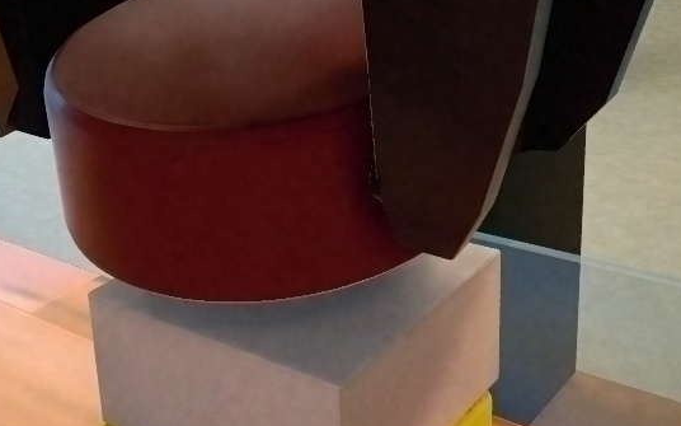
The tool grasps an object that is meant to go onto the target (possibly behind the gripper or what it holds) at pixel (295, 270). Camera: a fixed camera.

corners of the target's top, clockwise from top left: [82, 292], [266, 191], [505, 249], [340, 389]
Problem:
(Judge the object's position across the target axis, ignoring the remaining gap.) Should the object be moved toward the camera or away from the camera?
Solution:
toward the camera
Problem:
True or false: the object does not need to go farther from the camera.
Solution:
True
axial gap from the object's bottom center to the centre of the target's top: 8 mm
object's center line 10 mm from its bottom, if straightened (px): [266, 81]
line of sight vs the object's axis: 59.6°
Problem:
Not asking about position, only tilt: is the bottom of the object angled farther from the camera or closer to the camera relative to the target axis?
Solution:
farther
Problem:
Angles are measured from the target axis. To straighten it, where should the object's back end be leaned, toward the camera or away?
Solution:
It should be leaned away from the camera.
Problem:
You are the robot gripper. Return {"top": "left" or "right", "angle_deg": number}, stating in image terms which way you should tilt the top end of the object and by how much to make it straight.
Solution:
{"top": "right", "angle_deg": 4.9}
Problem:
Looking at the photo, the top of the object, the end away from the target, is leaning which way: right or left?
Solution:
left
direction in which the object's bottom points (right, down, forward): [0.17, 0.88, 0.44]
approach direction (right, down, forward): [0.08, 0.95, 0.30]
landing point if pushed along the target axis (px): [276, 257]
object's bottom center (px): [272, 180]
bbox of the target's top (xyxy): [82, 191, 505, 389]
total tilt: 10.2°
